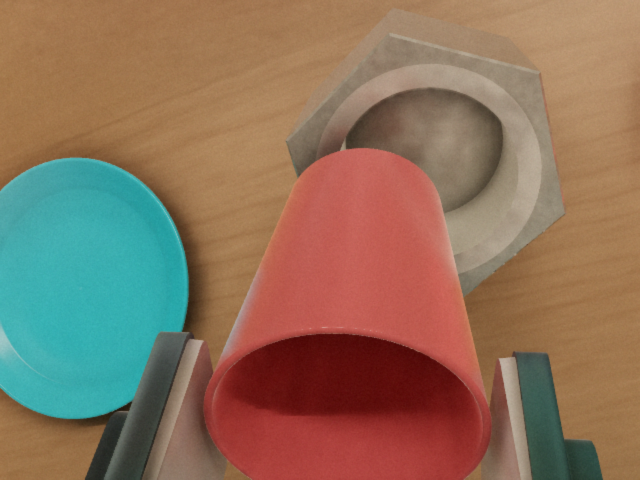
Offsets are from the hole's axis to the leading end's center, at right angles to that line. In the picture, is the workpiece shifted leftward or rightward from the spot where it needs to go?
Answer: It's shifted leftward.

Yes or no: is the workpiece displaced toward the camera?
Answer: No

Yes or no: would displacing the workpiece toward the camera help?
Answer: Yes

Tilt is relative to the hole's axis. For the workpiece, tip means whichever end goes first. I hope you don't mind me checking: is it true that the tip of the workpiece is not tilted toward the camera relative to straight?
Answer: No

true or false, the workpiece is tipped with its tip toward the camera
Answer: true
